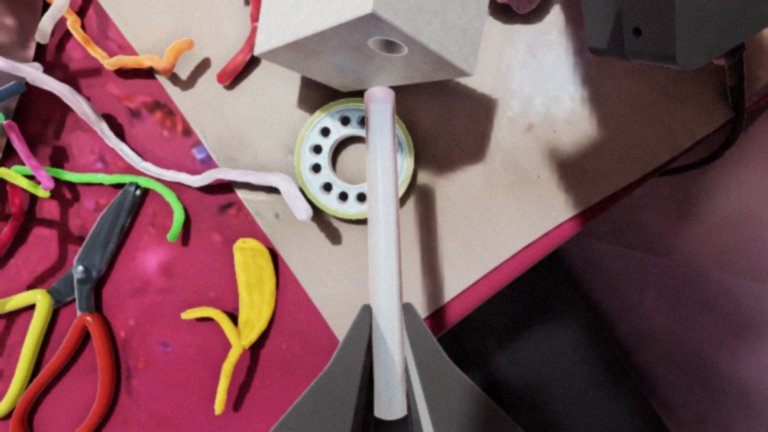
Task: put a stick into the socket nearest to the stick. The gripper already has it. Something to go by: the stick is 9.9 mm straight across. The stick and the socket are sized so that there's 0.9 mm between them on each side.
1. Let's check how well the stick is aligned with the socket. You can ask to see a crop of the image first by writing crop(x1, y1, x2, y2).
crop(300, 10, 520, 230)
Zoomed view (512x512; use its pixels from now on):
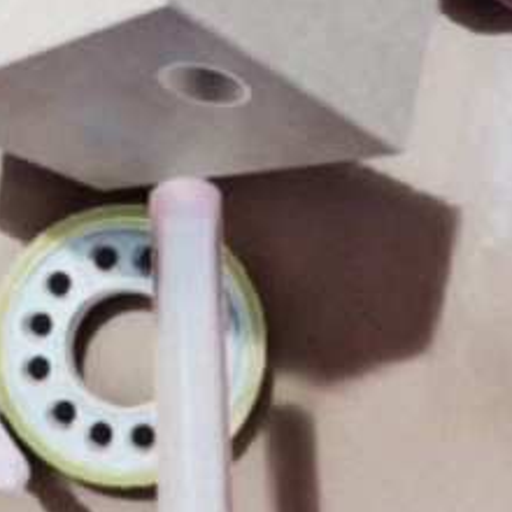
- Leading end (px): (185, 196)
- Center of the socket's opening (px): (204, 85)
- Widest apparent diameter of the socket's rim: 86 px
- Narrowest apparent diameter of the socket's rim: 34 px
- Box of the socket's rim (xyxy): [162, 65, 246, 104]
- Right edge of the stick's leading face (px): (220, 197)
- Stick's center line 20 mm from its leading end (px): (189, 331)
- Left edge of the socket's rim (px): (161, 76)
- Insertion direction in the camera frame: [0.19, -0.98, -0.08]
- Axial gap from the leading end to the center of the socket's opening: 13.7 mm
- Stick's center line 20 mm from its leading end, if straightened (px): (159, 336)
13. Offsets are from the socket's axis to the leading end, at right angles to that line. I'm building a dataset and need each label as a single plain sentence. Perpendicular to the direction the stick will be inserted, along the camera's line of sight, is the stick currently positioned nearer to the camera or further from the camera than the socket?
It is positioned further from the camera.
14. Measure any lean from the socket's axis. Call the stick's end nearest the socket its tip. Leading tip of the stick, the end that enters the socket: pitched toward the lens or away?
Away
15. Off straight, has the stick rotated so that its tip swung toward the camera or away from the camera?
Away from the camera
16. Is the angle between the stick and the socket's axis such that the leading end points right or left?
Left
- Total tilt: 19.1°
